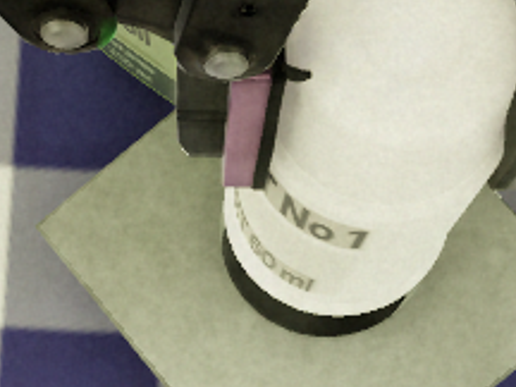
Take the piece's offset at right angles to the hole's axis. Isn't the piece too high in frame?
Yes
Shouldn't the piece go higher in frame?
No
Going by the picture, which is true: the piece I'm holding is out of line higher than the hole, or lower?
higher
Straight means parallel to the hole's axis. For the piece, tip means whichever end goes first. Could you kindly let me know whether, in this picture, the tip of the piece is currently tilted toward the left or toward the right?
The tip is tilted toward the left.
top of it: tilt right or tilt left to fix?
left
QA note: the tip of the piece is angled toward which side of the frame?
Left
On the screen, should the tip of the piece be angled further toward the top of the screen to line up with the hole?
Yes
